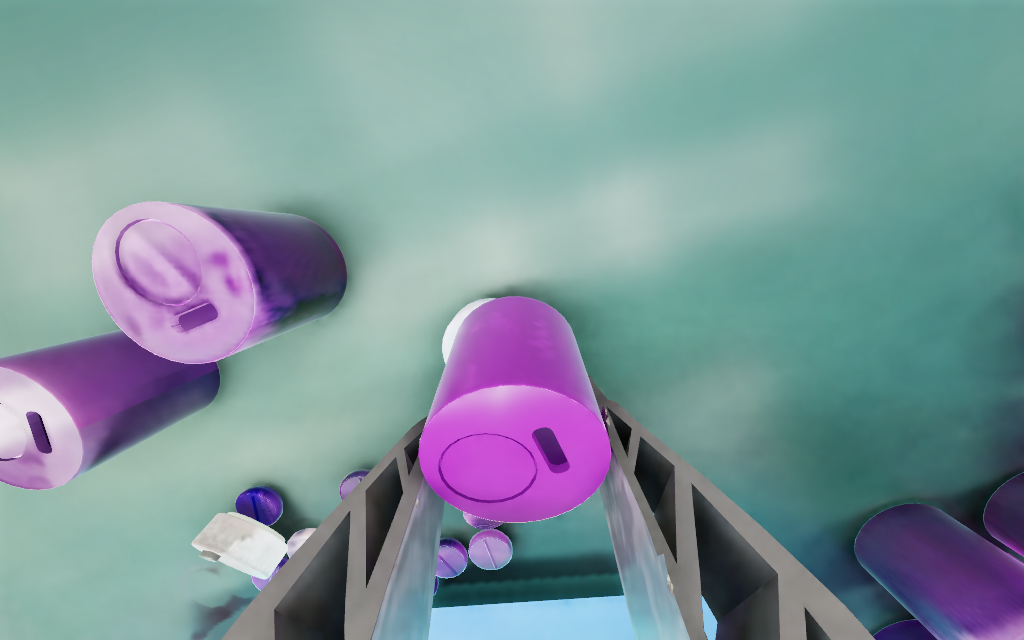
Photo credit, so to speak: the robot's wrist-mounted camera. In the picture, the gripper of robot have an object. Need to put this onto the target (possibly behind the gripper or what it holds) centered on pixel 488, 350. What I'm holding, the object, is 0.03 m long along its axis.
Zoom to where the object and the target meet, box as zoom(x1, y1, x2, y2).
zoom(400, 230, 670, 500)
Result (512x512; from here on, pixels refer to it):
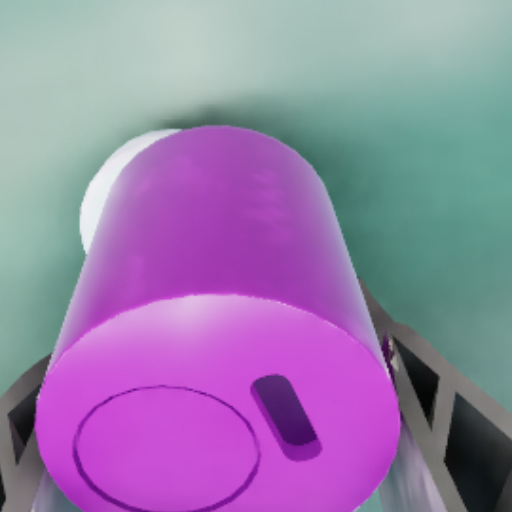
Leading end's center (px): (217, 231)
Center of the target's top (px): (168, 229)
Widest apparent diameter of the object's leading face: 230 px
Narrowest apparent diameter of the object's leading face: 197 px
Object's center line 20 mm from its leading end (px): (217, 348)
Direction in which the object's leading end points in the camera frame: [0.01, -0.43, 0.90]
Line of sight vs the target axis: 21 degrees
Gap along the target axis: 4.6 mm
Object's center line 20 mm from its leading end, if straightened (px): (213, 310)
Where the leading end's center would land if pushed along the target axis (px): (218, 219)
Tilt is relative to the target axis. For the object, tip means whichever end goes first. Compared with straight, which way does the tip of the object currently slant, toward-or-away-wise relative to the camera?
Toward the camera
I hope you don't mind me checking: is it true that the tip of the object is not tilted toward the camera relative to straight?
No
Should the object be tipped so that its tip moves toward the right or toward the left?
Its tip should move toward the right.
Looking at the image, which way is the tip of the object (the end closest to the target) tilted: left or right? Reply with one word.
left
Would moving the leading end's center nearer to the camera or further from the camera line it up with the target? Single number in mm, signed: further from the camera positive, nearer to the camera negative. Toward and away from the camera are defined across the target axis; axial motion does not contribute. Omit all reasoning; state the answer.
2.5
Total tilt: 11 degrees
